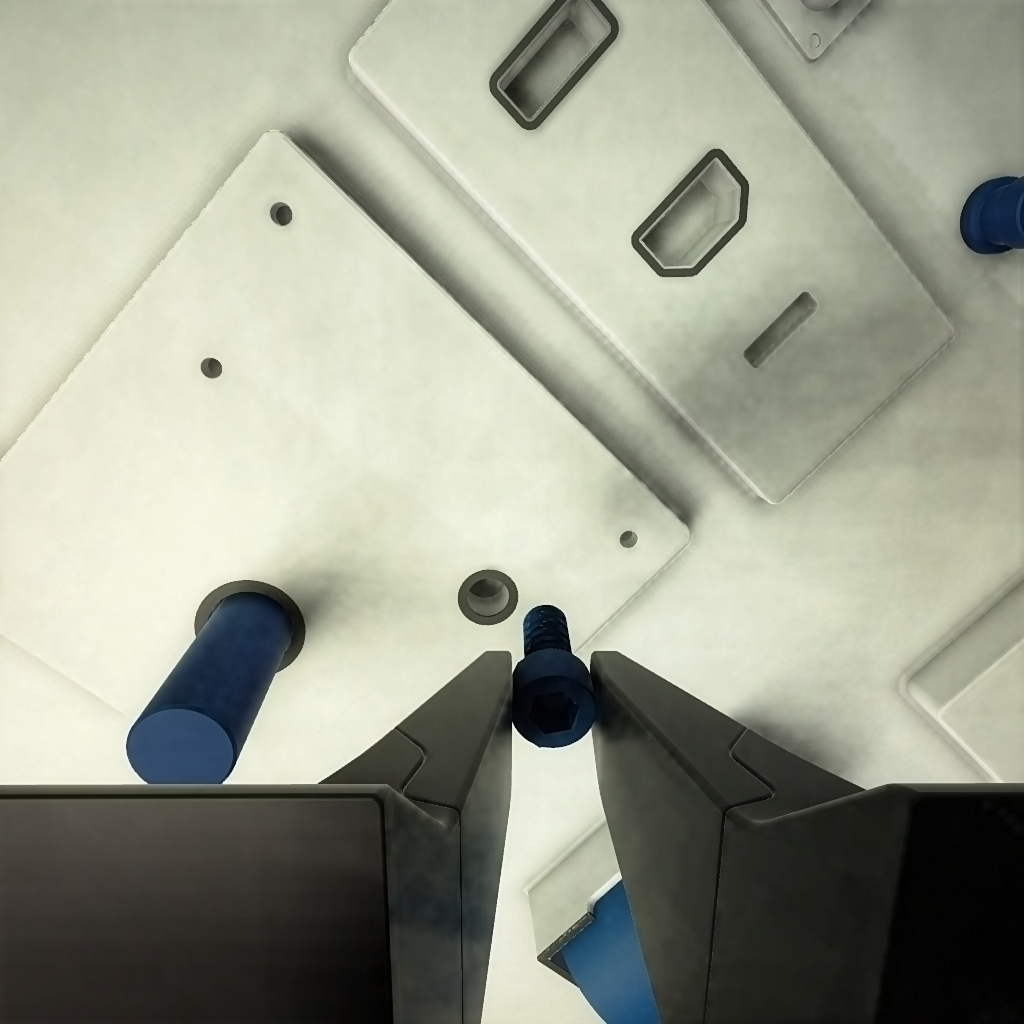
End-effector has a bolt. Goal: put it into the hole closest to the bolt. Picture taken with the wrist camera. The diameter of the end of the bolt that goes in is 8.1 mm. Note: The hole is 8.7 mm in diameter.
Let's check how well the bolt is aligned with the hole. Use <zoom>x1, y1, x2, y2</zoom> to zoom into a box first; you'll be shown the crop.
<zoom>440, 510, 680, 750</zoom>
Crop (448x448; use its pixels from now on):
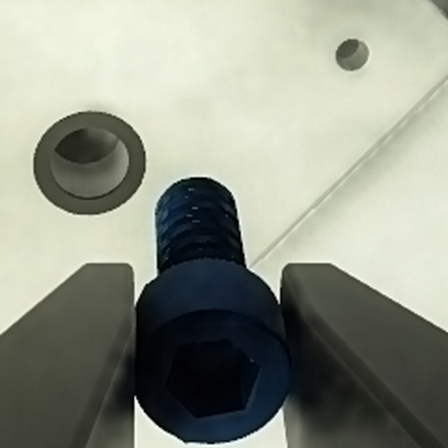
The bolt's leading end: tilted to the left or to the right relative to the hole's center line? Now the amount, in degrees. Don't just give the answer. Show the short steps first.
Leading end at (195, 210)
20 mm back along its center line: (206, 320)
If it were straight, that would be at (229, 316)
The difference has a component of 23.0 px to the left
At about 11.84 px/mm, that's 23.0 / 11.84 = 1.9 mm
Its back end leans asin(1.9 / 20) = 5° that way, so its leading end points to the right
=> right, 5°
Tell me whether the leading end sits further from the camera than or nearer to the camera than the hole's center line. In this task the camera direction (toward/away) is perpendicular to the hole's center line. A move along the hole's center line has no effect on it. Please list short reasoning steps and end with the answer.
Leading end at (195, 210), hole at (89, 164)
Gap along the axis ≈ 18.6 mm
Pushed straight in, it lands at (172, 137)
Its miss has a component of 7.3 px nearer to the camera
Scale that way ≈ 8.15 px/mm
Offset = 7.3 / 8.15 = 0.9 mm
=> nearer
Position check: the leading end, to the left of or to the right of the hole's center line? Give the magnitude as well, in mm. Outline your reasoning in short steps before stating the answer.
Leading end at (195, 210), hole at (89, 164)
Gap along the axis ≈ 18.6 mm
Pushed straight in, it lands at (172, 137)
Its miss has a component of 86.6 px to the right
Scale that way ≈ 8.88 px/mm
Offset = 86.6 / 8.88 = 9.8 mm
=> right, 9.8 mm
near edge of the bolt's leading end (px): (187, 174)
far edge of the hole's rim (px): (98, 198)
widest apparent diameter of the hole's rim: 79 px
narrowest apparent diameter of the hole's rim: 72 px
